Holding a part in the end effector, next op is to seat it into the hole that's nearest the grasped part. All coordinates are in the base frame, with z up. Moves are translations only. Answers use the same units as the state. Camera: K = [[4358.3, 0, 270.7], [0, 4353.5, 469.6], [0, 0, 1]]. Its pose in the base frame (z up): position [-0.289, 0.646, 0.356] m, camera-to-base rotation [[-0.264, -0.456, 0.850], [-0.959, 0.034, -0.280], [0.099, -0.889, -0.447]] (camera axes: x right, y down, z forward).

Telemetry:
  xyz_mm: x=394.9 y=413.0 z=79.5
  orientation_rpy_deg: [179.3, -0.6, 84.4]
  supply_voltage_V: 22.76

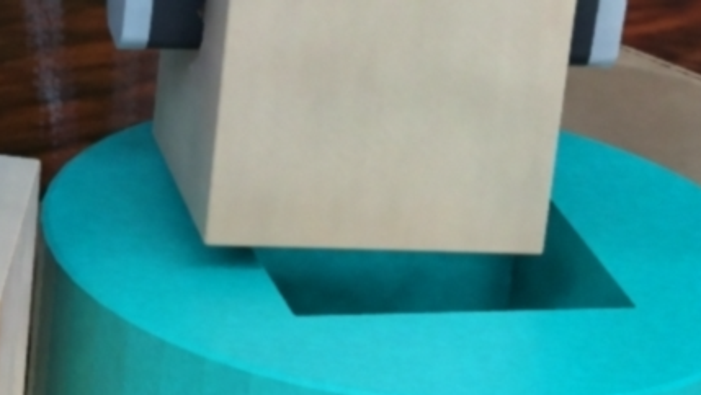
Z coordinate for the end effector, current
79.5 mm

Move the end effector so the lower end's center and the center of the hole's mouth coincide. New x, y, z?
x=383.3 y=402.2 z=75.5

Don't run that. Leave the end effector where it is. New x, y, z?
x=394.9 y=413.0 z=79.5
